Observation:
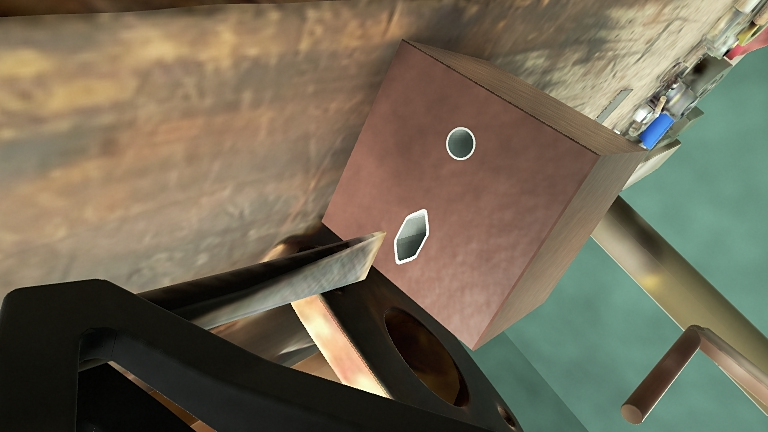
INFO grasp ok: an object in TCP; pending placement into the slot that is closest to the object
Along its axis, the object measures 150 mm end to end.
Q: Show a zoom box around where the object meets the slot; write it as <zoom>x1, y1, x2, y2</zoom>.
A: <zoom>210, 130, 500, 420</zoom>
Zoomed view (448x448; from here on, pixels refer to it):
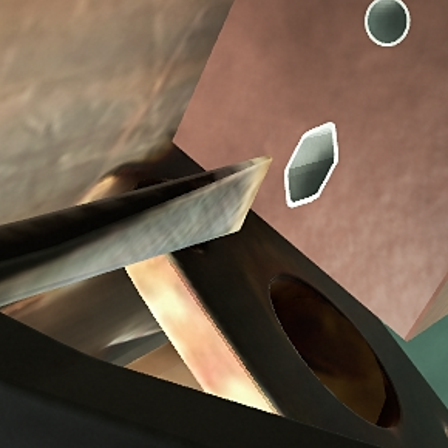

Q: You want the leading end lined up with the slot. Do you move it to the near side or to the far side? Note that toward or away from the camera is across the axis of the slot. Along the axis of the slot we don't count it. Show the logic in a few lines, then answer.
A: Leading end at (253, 193), slot at (310, 165)
Gap along the axis ≈ 26.9 mm
Pushed straight in, it lands at (332, 170)
Its miss has a component of 19.2 px to the near side
Scale that way ≈ 4.11 px/mm
Offset = 19.2 / 4.11 = 4.7 mm
Answer: far side

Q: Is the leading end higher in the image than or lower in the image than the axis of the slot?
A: lower

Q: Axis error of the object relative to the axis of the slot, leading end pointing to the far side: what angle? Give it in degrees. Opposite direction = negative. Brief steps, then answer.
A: Leading end at (253, 193)
50 mm back along its center line: (20, 259)
If it were straight, that would be at (26, 259)
The difference has a component of 6.2 px to the far side
At about 4.8 px/mm, that's 6.2 / 4.8 = 1.3 mm
Its tail end leans asin(1.3 / 50) = 1° that way, so its leading end points to the near side
Answer: -1
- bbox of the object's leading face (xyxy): [233, 153, 274, 232]
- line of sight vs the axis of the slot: 34 degrees
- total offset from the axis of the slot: 5.1 mm
